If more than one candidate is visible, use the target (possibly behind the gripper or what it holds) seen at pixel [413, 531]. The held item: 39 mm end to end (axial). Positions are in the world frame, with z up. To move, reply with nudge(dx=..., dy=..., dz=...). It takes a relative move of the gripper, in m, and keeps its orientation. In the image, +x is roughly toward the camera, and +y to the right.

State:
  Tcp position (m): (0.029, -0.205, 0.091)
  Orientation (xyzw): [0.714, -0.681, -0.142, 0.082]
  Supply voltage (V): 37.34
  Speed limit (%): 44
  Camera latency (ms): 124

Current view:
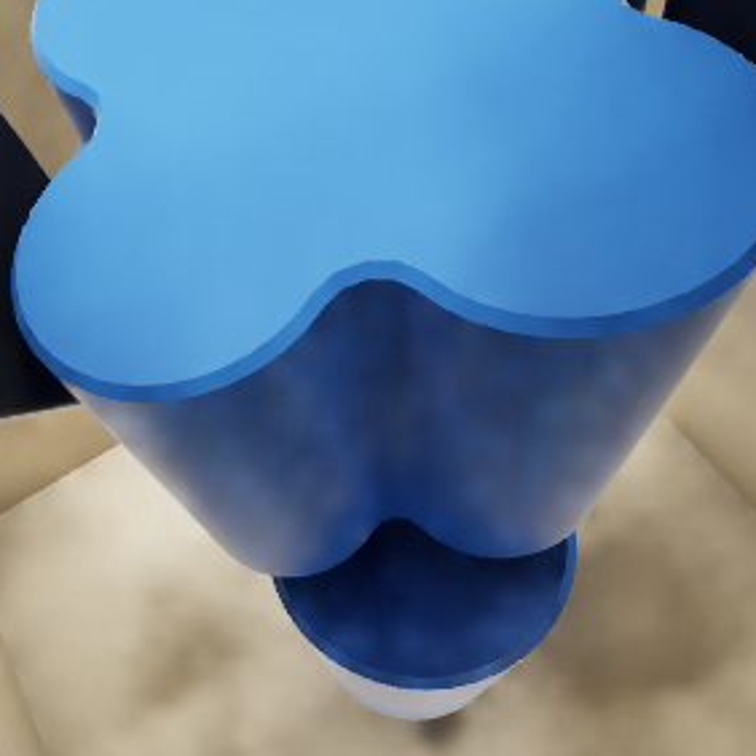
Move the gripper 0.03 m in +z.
nudge(dx=0.000, dy=0.000, dz=0.030)
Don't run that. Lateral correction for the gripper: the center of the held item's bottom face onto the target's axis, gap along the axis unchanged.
nudge(dx=0.014, dy=0.001, dz=0.000)
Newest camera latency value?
124 ms
